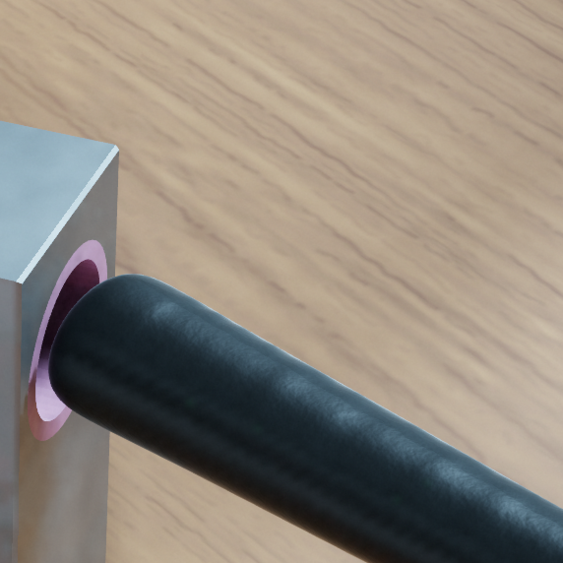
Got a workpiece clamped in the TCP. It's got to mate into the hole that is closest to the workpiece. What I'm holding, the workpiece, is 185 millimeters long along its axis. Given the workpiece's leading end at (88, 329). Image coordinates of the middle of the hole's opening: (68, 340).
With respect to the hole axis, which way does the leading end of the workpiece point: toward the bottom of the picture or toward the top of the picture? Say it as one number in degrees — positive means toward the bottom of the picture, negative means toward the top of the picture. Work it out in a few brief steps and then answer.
Leading end at (88, 329)
50 mm back along its center line: (433, 517)
If it were straight, that would be at (508, 425)
The difference has a component of 104.9 px toward the bottom of the picture
At about 9.16 px/mm, that's 104.9 / 9.16 = 11.5 mm
Its tail end leans asin(11.5 / 50) = 13° that way, so its leading end points toward the top of the picture
Final answer: -13
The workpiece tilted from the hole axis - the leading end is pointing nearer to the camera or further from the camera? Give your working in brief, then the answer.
If it were straight, the workpiece would be seen about 74° from end-on
It's seen about 57° from end-on
Its tail end leans 74 - 57 = 17° nearer to the camera, so its leading end points further from the camera
Final answer: Further
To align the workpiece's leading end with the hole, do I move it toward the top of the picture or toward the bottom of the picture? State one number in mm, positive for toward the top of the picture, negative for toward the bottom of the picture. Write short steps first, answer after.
Leading end at (88, 329), hole at (68, 340)
Gap along the axis ≈ 3.4 mm
Pushed straight in, it lands at (61, 323)
Its miss has a component of 14.3 px toward the top of the picture
Scale that way ≈ 8.56 px/mm
Offset = 14.3 / 8.56 = 1.7 mm
Final answer: -1.7
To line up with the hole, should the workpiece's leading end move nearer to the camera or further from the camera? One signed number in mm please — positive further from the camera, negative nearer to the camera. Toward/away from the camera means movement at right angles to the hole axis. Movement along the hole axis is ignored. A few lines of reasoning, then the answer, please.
Leading end at (88, 329), hole at (68, 340)
Gap along the axis ≈ 3.4 mm
Pushed straight in, it lands at (61, 323)
Its miss has a component of 10.6 px nearer to the camera
Scale that way ≈ 2.43 px/mm
Offset = 10.6 / 2.43 = 4.4 mm
Final answer: 4.4
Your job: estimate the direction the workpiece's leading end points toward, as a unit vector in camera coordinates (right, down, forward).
[-0.74, -0.37, 0.56]
